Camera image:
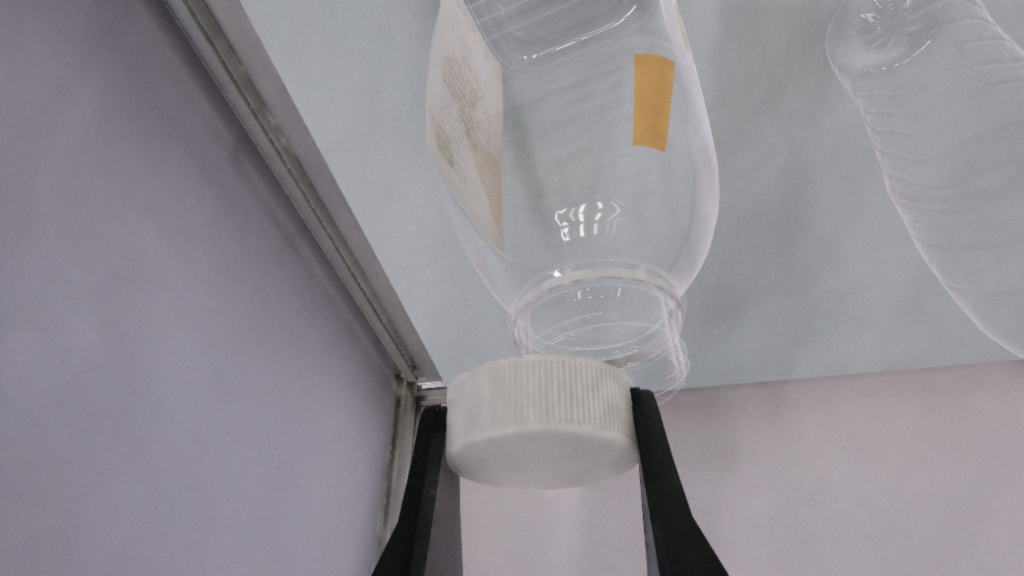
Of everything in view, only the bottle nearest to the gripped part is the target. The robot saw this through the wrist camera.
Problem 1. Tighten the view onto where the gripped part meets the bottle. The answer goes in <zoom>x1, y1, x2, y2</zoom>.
<zoom>350, 146, 780, 576</zoom>
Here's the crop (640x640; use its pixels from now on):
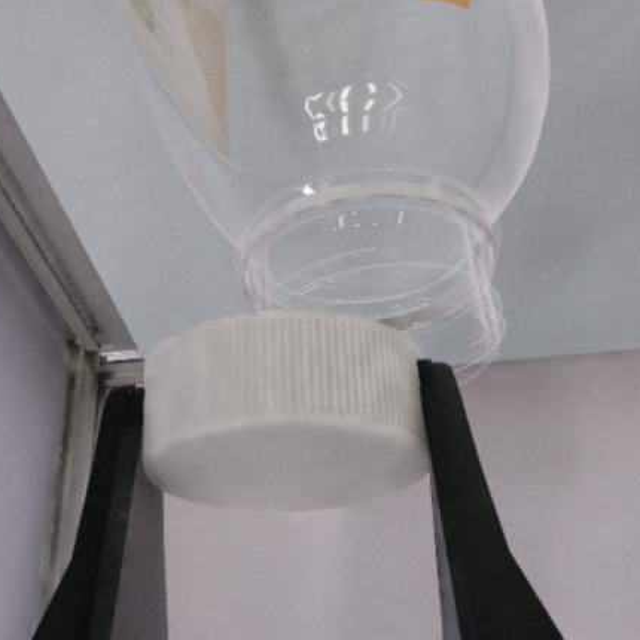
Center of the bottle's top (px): (377, 356)

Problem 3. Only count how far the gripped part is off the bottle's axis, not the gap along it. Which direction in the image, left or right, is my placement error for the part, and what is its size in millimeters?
Left, 14.8 mm

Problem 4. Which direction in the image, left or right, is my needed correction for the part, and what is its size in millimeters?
Right, 14.8 mm
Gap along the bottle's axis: 2.2 mm
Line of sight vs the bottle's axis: 63 deg
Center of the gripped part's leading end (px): (283, 372)

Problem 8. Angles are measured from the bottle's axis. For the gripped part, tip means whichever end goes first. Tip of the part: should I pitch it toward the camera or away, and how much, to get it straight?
Away, 3°

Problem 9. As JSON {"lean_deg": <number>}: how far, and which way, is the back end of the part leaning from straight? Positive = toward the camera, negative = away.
{"lean_deg": -3}
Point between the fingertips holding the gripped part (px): (289, 420)
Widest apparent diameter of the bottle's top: 241 px
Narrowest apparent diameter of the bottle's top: 112 px
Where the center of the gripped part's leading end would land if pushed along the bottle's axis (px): (282, 359)
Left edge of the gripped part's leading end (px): (147, 380)
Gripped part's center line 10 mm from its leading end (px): (285, 435)

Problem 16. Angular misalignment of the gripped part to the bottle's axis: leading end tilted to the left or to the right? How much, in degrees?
1 deg right

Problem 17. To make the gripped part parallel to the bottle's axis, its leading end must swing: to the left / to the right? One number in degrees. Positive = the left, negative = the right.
1
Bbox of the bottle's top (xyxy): [260, 293, 501, 406]
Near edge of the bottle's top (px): (378, 293)
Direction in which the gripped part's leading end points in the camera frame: [-0.01, -0.83, 0.56]
